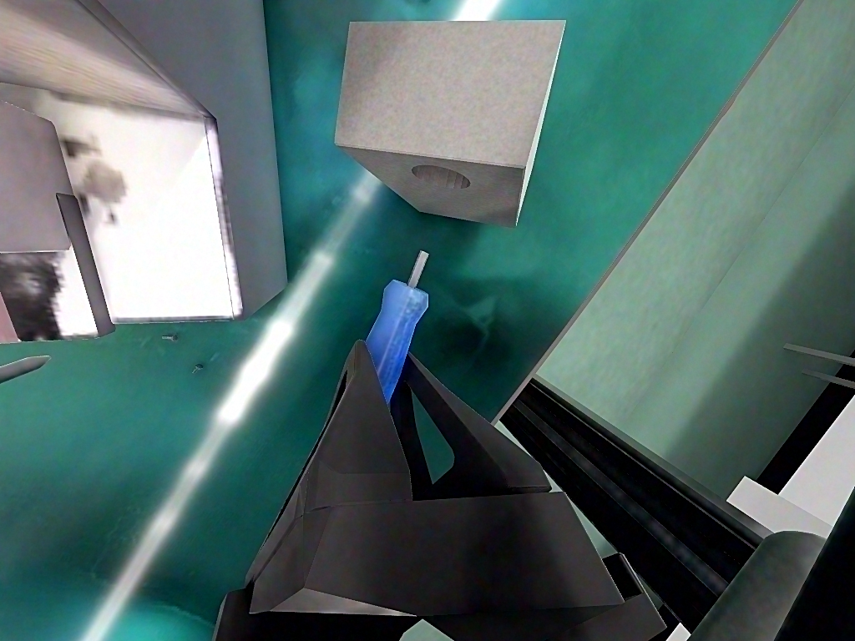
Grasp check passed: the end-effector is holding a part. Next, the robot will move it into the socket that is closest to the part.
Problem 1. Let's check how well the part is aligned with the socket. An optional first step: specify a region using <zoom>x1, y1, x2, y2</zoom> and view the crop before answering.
<zoom>210, 70, 560, 420</zoom>
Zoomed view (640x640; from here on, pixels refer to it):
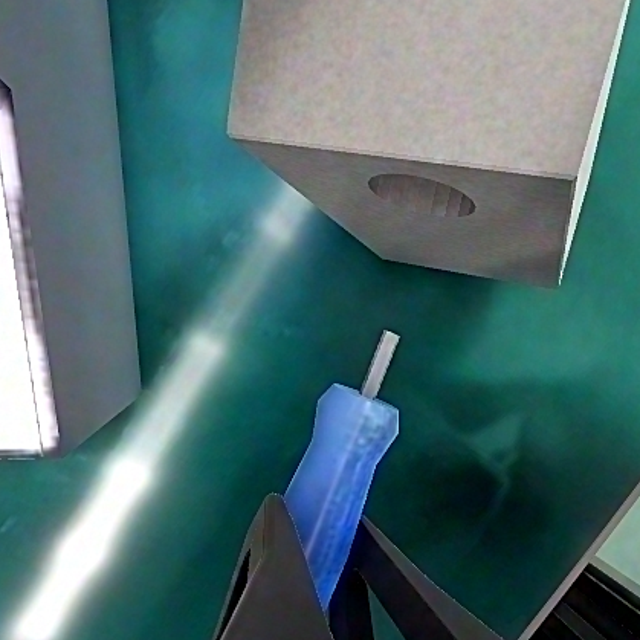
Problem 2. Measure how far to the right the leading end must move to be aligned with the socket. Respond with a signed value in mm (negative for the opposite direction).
0.2
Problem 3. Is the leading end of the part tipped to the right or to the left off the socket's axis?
right
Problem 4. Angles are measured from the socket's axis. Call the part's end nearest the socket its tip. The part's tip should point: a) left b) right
a
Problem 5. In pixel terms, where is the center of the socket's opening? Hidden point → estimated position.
[421, 197]
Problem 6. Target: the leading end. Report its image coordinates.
[392, 333]
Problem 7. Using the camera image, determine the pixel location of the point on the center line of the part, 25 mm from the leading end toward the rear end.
[352, 431]
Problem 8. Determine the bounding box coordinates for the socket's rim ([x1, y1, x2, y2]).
[368, 173, 475, 217]
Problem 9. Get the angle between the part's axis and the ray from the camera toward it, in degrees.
87
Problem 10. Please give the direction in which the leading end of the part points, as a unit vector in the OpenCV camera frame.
[0.38, -0.91, -0.18]
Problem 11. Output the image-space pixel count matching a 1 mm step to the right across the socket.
4.6
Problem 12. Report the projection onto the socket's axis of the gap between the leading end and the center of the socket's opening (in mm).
29.6
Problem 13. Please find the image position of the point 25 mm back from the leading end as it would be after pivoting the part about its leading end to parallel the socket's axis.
[370, 436]
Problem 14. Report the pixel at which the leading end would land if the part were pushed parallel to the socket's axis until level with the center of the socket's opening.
[420, 198]
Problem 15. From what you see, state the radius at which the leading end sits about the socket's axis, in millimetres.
0.6
